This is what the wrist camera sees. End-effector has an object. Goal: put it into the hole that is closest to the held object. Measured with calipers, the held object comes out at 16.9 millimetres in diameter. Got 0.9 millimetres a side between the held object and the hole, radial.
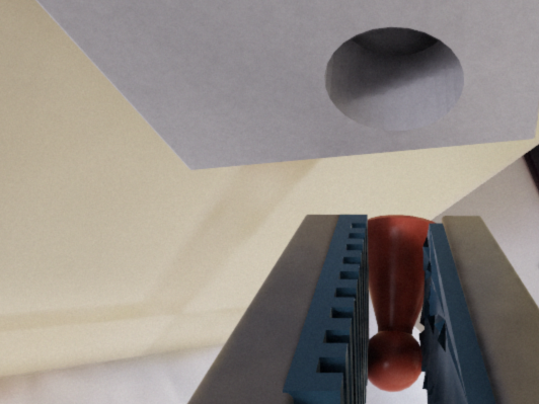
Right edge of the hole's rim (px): (463, 85)
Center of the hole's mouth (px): (394, 85)
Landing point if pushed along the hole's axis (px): (402, 189)
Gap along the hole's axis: 9.2 mm
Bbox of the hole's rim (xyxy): [325, 27, 463, 130]
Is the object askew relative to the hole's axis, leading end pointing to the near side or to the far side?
Near side
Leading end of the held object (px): (402, 234)
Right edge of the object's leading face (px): (451, 237)
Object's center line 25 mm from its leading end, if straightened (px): (402, 381)
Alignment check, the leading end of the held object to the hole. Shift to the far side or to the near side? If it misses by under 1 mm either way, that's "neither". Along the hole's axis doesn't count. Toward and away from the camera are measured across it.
Near side
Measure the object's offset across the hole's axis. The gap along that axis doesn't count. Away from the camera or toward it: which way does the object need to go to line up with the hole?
toward
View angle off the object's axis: 68°
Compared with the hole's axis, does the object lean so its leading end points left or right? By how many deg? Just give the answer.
Right, 4°
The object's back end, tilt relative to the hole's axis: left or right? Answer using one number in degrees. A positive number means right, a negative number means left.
-4
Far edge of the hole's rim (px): (394, 131)
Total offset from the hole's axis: 25.5 mm
